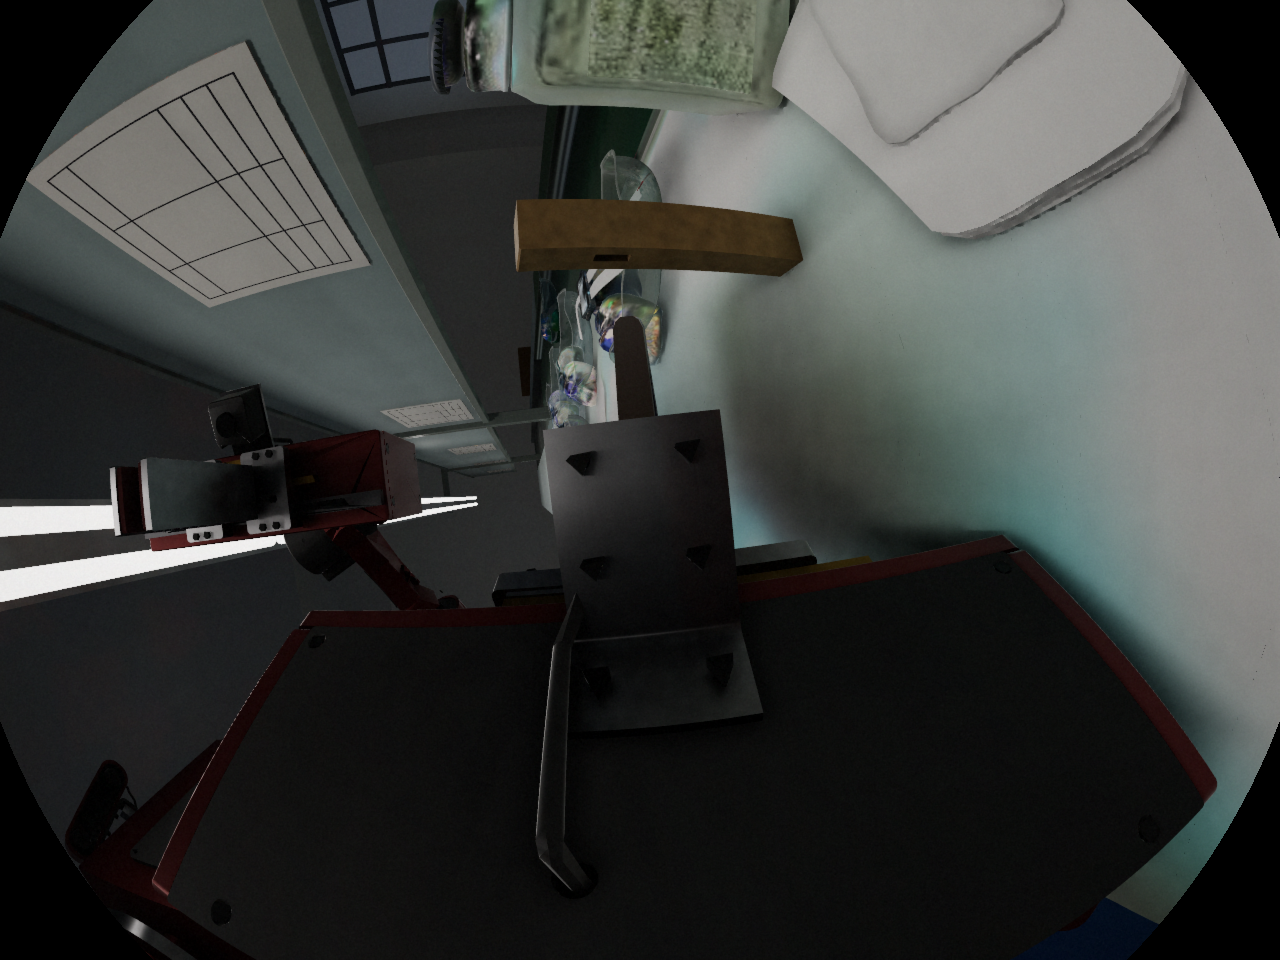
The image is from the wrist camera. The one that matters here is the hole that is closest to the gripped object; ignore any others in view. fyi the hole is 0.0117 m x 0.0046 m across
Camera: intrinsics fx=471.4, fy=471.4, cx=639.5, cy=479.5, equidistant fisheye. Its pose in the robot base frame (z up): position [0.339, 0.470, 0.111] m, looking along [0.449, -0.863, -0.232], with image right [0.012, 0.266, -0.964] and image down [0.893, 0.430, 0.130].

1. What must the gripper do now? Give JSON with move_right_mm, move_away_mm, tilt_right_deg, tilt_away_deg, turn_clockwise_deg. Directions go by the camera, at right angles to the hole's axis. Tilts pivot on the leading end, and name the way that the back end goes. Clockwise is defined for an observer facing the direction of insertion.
{"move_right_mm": -2.2, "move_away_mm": -8.3, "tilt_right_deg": 1, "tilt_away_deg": -17, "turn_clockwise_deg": 31}
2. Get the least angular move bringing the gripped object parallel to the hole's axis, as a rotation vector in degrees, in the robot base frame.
[1, -3, 16]
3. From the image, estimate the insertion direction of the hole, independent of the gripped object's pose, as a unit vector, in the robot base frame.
[-0.89, -0.46, 0.00]
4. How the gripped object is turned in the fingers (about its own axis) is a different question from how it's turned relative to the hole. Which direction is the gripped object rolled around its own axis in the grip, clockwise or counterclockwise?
counterclockwise
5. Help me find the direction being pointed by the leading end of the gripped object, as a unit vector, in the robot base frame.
[-0.98, -0.19, 0.05]
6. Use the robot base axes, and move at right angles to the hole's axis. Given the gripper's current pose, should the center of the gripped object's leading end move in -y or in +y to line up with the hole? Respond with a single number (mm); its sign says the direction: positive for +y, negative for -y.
7
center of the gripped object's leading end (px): (627, 316)
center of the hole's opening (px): (612, 257)
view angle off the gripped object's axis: 87 degrees
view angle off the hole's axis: 63 degrees
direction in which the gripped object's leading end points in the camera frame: [-0.11, -0.95, -0.29]
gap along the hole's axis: 18 mm
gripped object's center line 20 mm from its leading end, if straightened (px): (635, 376)
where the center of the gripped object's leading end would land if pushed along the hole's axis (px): (620, 268)
